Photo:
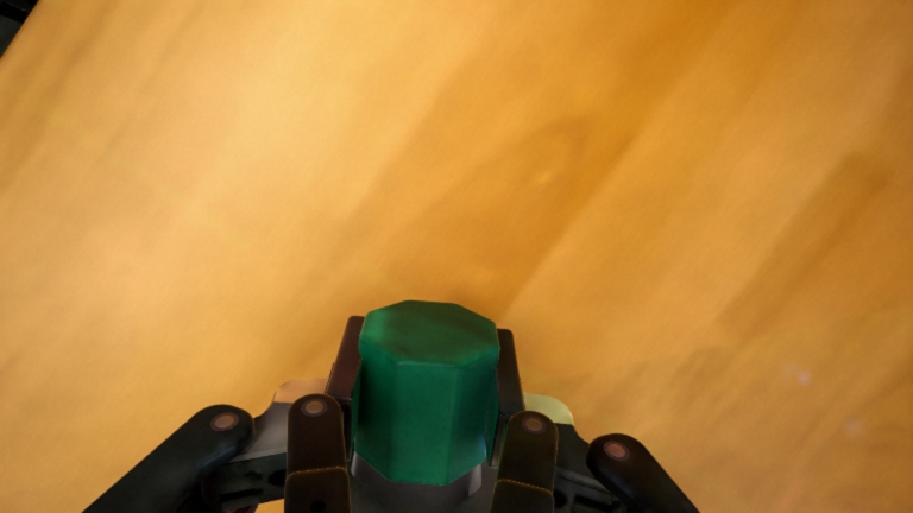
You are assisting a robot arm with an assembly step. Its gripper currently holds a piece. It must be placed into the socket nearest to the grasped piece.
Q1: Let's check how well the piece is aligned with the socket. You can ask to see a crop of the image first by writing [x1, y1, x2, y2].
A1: [270, 203, 580, 513]
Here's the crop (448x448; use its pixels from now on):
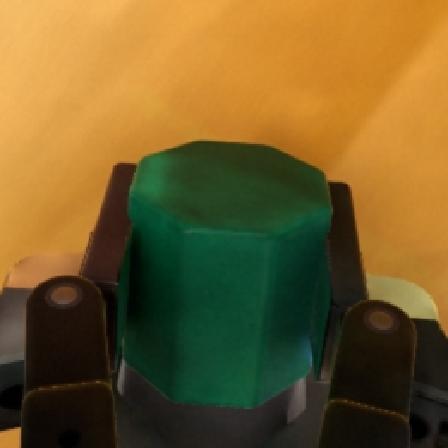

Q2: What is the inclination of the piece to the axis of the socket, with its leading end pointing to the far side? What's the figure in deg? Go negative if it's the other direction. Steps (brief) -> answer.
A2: Leading end at (218, 344)
30 mm back along its center line: (229, 215)
If it were straight, that would be at (237, 237)
The difference has a component of 22.6 px to the far side
At about 3.57 px/mm, that's 22.6 / 3.57 = 6.3 mm
Its tail end leans asin(6.3 / 30) = 12° that way, so its leading end points to the near side
Final answer: -12

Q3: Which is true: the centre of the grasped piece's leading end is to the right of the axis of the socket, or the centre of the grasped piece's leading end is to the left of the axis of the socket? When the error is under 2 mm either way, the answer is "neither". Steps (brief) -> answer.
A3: Leading end at (218, 344), socket at (214, 367)
Gap along the axis ≈ 7.1 mm
Pushed straight in, it lands at (214, 366)
Its miss has a component of 0.3 px left
Scale that way ≈ 4.75 px/mm
Offset = 0.3 / 4.75 = 0.1 mm
Final answer: neither

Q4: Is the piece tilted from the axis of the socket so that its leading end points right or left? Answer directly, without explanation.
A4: right

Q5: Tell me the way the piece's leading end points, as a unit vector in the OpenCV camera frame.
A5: [-0.09, 0.94, 0.34]
